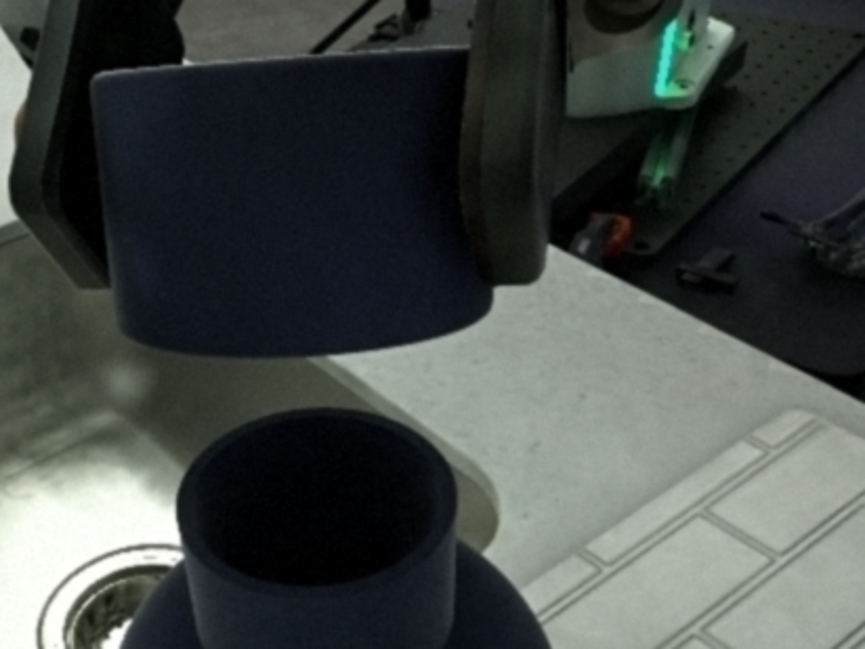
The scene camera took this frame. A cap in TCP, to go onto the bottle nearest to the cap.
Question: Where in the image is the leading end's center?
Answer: (303, 316)
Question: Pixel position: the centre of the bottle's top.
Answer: (314, 494)
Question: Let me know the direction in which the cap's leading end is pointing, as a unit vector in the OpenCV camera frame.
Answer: [0.07, 0.94, 0.33]
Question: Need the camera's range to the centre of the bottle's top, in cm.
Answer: 14.7 cm
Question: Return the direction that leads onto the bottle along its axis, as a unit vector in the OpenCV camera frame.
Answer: [0.09, 0.74, 0.66]
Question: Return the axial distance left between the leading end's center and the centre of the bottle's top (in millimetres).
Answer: 27 mm
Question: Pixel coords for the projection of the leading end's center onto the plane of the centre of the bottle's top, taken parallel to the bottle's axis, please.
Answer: (316, 493)
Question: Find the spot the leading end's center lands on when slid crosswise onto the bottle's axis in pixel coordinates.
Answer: (301, 317)
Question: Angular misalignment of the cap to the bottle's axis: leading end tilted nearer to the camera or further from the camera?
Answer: nearer
